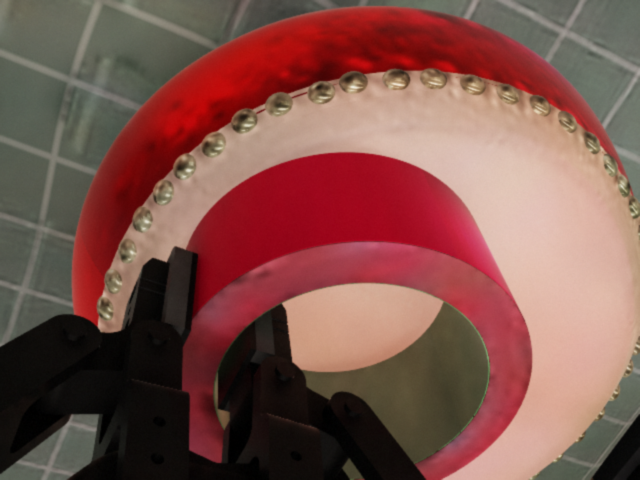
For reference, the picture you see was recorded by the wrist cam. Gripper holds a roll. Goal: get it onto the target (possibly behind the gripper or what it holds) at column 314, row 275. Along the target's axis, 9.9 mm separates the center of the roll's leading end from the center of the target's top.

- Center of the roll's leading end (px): (336, 289)
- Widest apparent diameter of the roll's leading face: 307 px
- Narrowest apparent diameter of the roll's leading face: 242 px
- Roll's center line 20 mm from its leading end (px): (342, 329)
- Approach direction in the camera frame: [-0.13, -0.46, 0.88]
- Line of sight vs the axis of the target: 31.3°
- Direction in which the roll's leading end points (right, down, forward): [-0.08, -0.57, 0.81]
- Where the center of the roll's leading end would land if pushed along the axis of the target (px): (332, 274)
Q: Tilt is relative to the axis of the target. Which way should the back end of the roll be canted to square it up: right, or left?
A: It should be canted right.
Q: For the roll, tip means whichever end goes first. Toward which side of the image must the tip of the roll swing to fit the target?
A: Left
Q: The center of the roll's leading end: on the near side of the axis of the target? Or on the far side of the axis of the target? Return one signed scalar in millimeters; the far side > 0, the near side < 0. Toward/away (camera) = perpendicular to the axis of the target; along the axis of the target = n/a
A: 1.4
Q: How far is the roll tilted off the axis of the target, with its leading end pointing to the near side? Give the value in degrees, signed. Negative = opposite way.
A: 6.6
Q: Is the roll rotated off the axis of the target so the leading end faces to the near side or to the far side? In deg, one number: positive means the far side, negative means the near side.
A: -6.6
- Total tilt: 7.8°
